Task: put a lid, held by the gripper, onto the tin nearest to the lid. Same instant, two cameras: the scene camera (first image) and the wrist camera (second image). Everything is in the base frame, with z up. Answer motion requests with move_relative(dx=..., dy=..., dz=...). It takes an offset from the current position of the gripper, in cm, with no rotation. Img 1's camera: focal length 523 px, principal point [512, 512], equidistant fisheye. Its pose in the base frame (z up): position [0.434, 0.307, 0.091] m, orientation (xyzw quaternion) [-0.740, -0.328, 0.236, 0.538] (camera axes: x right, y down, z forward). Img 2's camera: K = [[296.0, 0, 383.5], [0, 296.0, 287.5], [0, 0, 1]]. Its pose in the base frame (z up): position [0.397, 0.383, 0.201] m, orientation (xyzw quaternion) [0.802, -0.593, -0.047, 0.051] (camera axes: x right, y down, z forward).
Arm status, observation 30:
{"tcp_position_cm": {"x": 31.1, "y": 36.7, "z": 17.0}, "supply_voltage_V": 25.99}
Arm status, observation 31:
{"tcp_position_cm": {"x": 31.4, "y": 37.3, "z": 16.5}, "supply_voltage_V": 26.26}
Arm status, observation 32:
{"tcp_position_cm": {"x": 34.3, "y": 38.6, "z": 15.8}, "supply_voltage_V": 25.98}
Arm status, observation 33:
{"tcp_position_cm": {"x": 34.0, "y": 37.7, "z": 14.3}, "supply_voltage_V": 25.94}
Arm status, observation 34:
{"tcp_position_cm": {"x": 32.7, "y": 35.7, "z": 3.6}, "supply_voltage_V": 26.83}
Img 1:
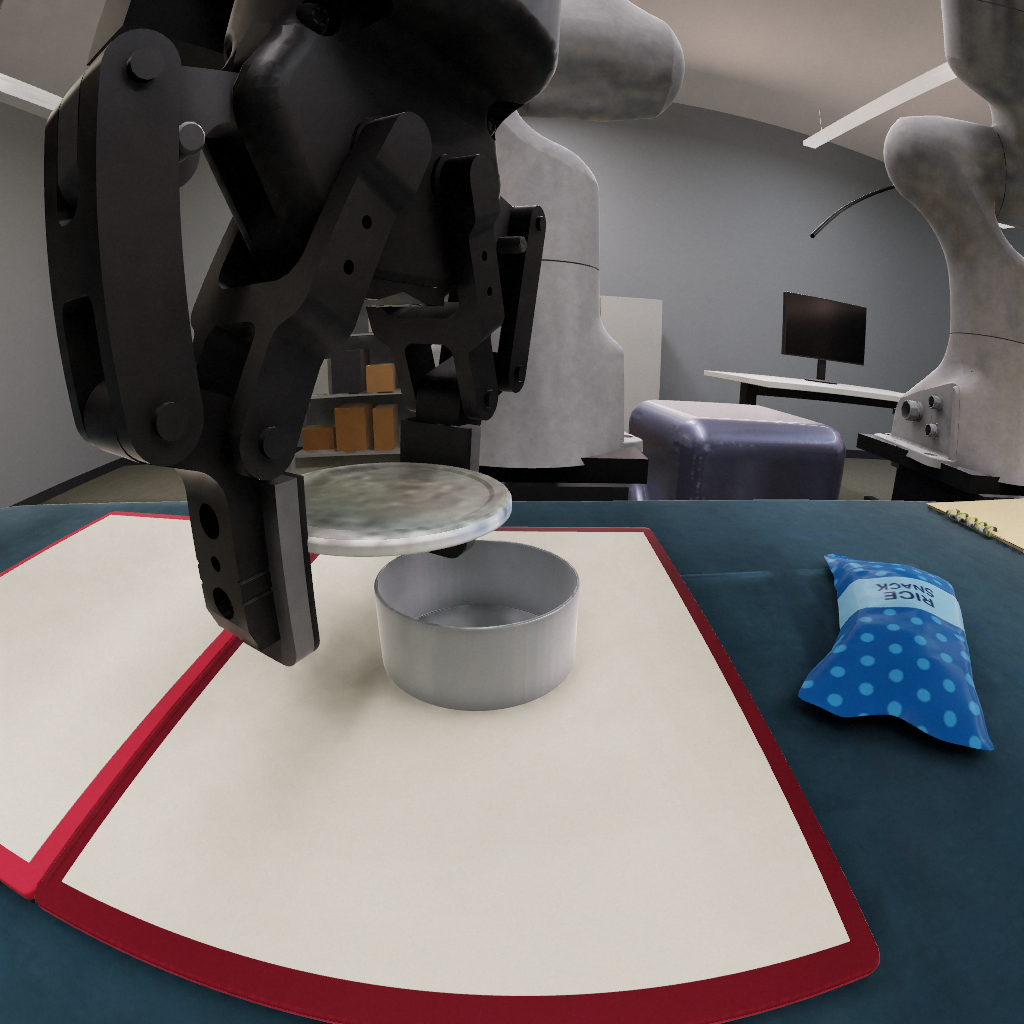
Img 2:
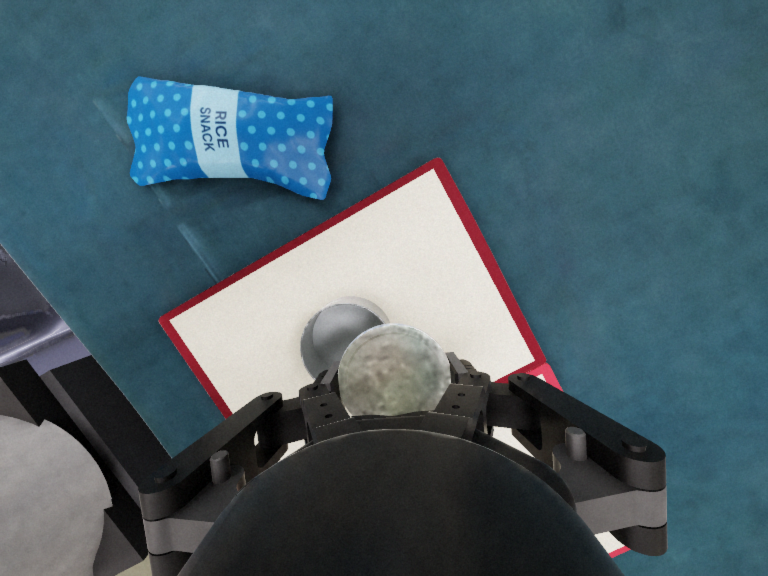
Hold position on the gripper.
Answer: move_relative(dx=0.0, dy=0.0, dz=0.0)

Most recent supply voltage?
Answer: 26.83 V

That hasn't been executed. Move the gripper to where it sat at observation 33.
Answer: move_relative(dx=1.3, dy=2.0, dz=10.7)
